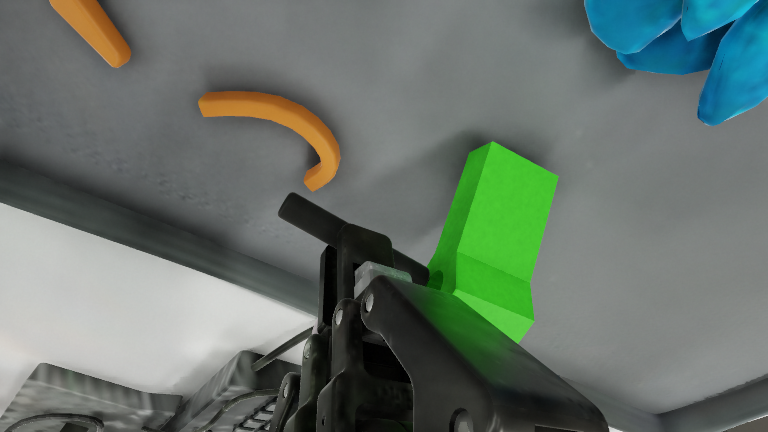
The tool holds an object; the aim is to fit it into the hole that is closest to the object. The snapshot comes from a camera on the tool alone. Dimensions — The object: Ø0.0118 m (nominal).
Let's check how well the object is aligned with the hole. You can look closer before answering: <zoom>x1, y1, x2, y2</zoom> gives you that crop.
<zoom>370, 240, 470, 340</zoom>
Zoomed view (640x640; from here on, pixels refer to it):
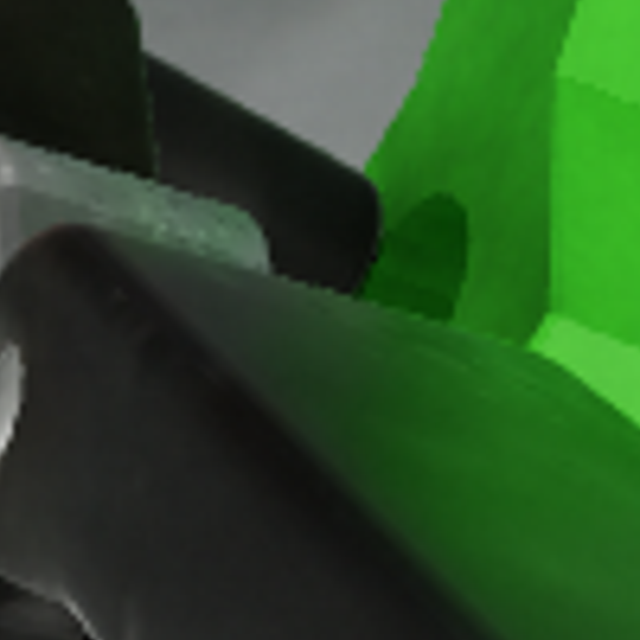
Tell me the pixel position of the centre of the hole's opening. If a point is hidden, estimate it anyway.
(410, 292)
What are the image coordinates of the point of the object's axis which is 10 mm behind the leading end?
(220, 194)
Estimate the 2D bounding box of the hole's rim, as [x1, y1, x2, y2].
[354, 192, 470, 394]
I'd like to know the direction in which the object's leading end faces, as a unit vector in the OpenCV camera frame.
[0.85, 0.49, 0.20]
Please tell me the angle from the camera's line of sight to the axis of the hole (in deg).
65
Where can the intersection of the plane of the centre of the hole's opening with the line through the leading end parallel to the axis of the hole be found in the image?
(373, 275)
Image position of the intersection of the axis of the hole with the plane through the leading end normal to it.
(380, 280)
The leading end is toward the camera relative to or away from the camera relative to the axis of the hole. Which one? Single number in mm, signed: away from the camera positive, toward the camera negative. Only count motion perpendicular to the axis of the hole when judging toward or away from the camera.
6.5
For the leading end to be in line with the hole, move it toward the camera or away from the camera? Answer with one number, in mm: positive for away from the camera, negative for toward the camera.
-6.5
